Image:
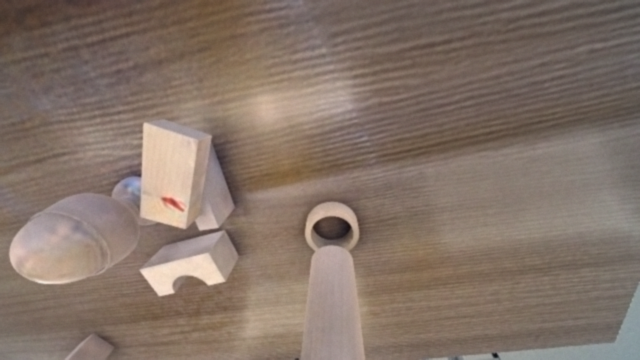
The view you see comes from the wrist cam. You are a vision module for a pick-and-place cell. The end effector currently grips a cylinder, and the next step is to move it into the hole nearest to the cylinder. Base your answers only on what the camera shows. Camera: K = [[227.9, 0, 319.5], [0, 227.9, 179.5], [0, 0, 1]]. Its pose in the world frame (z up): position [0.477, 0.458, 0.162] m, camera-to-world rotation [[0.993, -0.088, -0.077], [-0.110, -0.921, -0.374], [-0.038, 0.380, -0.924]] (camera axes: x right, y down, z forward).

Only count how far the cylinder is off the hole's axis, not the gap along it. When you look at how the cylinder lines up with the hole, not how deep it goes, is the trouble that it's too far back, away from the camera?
Yes
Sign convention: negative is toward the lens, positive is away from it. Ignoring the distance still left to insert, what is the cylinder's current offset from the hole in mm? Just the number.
13.5
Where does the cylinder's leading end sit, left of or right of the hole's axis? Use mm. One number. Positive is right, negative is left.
-0.2
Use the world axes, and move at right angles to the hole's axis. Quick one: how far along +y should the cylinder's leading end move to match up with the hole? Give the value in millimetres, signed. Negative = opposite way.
+13.5
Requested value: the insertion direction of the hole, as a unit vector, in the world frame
[0.00, 0.00, -1.00]
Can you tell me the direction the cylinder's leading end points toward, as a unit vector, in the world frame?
[0.01, 0.02, -1.00]
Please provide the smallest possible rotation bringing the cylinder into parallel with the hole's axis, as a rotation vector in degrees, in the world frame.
[-1, 1, 0]
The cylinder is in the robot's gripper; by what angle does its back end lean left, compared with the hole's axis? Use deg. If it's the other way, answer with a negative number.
+1
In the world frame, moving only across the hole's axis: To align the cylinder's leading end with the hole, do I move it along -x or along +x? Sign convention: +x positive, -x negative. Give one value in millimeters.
+1.3
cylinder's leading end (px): (332, 262)
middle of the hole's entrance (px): (331, 234)
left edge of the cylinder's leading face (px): (311, 261)
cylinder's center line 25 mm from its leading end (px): (332, 290)
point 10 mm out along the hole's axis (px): (332, 242)
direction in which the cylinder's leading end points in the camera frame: [0.05, -0.40, 0.92]
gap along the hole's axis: 14.7 mm
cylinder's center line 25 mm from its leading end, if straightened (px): (332, 290)
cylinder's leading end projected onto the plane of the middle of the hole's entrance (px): (331, 248)
